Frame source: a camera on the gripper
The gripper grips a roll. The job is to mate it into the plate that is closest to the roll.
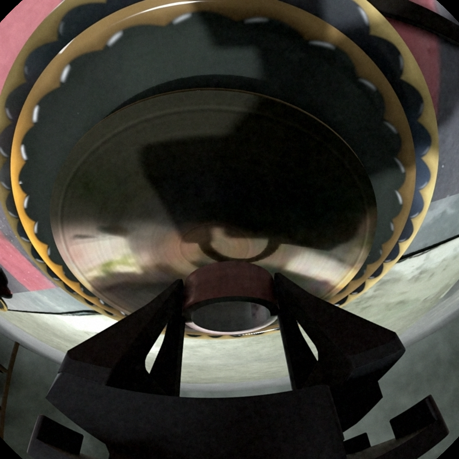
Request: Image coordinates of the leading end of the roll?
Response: [229, 288]

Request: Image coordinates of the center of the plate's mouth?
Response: [212, 280]

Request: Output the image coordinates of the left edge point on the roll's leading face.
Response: [184, 288]

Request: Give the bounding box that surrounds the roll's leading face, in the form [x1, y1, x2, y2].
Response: [184, 261, 273, 308]

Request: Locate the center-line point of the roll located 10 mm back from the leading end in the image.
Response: [230, 303]

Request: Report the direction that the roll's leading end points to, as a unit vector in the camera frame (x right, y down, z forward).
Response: [-0.04, -0.68, 0.73]

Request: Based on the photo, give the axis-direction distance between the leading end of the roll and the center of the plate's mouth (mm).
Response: 12

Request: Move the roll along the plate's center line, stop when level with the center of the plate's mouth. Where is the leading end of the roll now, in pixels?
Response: [228, 272]

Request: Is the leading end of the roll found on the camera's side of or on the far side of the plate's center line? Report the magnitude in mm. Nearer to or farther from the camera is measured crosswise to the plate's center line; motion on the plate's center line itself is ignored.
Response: 9 mm to the camera's side
